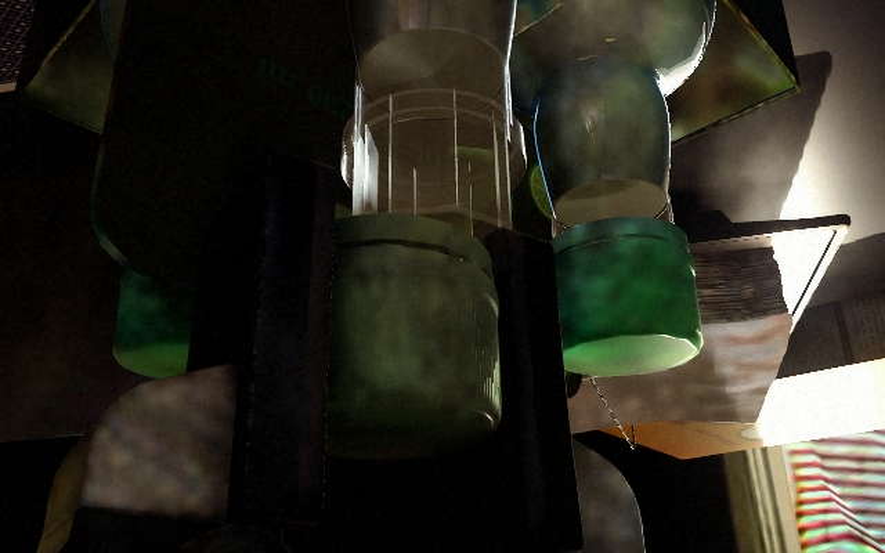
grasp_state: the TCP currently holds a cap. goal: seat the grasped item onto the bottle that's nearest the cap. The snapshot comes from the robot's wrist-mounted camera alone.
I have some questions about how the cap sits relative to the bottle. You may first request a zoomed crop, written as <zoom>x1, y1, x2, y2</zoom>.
<zoom>110, 70, 560, 520</zoom>
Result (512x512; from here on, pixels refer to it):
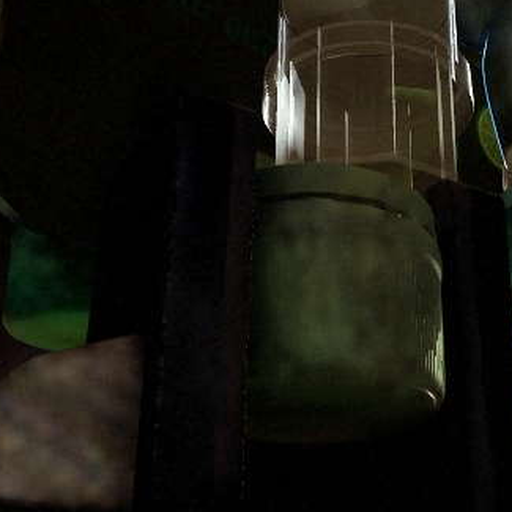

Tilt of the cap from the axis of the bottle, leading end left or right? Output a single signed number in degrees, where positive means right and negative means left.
-1

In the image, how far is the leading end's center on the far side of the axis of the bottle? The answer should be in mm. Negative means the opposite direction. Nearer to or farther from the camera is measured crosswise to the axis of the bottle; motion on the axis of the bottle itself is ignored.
-4

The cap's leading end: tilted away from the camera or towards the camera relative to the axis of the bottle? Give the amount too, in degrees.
Away, 4°

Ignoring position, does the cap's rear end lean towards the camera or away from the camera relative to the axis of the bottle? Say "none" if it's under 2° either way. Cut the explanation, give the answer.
Towards

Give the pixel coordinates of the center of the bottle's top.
[369, 197]

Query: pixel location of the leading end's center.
[314, 224]

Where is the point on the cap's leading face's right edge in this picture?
[433, 223]

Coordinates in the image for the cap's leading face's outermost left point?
[192, 226]

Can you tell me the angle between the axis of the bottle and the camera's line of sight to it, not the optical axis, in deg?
64°

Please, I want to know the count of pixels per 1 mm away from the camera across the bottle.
4.0

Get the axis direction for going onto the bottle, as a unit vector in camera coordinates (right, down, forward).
[-0.02, -0.92, 0.40]

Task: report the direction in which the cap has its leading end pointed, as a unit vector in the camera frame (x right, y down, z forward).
[-0.03, -0.89, 0.46]

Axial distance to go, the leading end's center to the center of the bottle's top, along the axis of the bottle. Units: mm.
5 mm

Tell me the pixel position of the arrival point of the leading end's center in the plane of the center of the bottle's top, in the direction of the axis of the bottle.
[314, 183]
